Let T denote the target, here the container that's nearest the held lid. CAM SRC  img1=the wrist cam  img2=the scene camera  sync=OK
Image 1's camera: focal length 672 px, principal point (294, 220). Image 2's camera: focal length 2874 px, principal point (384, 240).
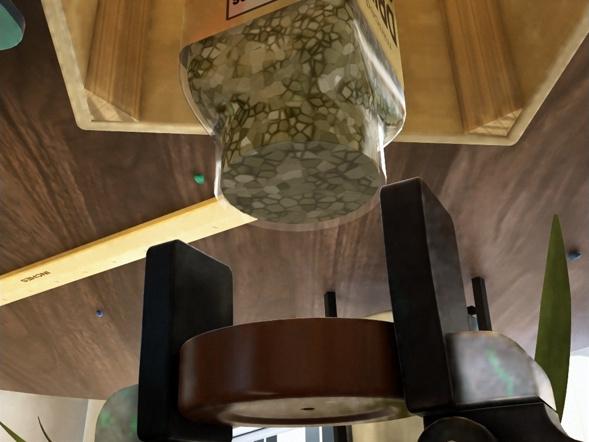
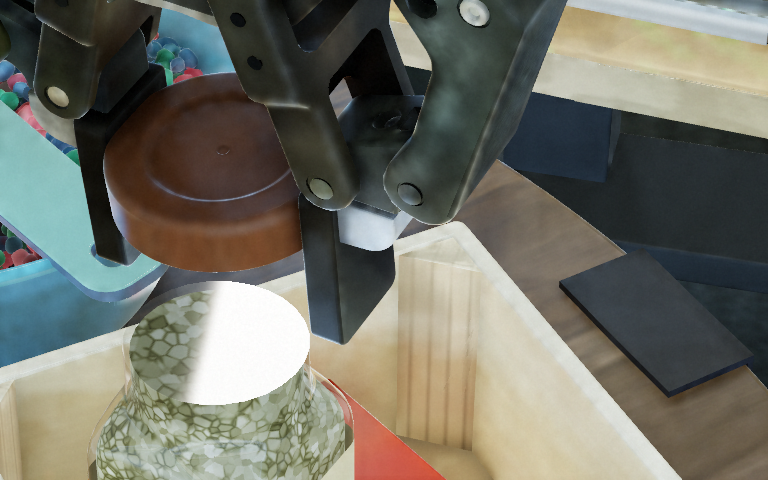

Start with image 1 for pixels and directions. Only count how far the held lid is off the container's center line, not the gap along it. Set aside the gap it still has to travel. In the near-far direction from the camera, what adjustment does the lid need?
Move it farther from the camera.

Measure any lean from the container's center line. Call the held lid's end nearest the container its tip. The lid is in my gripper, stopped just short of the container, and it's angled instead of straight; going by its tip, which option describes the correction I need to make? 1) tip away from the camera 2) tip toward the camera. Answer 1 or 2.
1

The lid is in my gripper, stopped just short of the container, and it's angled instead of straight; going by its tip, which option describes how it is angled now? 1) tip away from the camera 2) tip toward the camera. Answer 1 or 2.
2

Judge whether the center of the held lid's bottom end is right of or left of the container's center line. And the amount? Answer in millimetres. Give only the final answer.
Right, 0.2 mm

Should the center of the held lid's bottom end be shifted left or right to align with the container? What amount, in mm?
Left, 0.2 mm
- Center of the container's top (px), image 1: (299, 191)
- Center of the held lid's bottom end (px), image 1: (306, 347)
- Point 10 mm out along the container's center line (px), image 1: (301, 233)
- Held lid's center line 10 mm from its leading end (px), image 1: (307, 404)
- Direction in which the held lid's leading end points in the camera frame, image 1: [-0.02, -0.92, 0.39]
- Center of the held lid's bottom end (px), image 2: (229, 192)
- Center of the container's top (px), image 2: (216, 340)
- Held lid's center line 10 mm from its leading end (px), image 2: (223, 152)
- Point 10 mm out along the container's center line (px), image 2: (214, 302)
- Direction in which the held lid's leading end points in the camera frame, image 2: [0.08, 0.73, 0.68]
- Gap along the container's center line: 35.7 mm
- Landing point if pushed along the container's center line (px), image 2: (233, 333)
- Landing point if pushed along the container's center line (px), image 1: (300, 181)

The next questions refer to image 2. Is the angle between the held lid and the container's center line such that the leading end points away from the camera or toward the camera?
Away

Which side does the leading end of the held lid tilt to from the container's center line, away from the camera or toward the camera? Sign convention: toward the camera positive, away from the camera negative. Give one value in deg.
-3
